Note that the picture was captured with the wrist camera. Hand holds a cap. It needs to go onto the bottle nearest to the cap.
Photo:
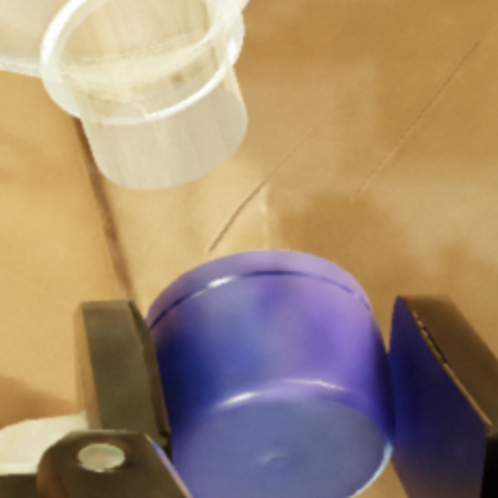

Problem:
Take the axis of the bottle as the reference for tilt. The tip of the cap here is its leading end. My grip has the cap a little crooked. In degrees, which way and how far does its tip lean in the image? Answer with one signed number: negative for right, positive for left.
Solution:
-7°
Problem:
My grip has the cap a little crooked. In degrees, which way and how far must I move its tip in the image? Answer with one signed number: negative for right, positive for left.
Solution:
7°
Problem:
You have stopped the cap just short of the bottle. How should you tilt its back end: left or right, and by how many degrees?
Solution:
Right, 7°
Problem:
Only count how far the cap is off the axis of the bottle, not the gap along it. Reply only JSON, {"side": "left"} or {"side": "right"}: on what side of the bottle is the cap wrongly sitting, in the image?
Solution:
{"side": "right"}
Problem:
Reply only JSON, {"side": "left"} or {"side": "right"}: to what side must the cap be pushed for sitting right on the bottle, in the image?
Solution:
{"side": "left"}
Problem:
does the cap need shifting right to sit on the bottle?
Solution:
no
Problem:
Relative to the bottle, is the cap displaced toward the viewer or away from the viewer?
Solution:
Toward the viewer
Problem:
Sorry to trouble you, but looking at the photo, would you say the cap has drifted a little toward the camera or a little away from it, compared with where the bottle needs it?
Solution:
toward
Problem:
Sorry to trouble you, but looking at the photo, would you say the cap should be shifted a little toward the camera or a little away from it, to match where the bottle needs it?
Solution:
away
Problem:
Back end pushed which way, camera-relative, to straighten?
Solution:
Away from the camera.
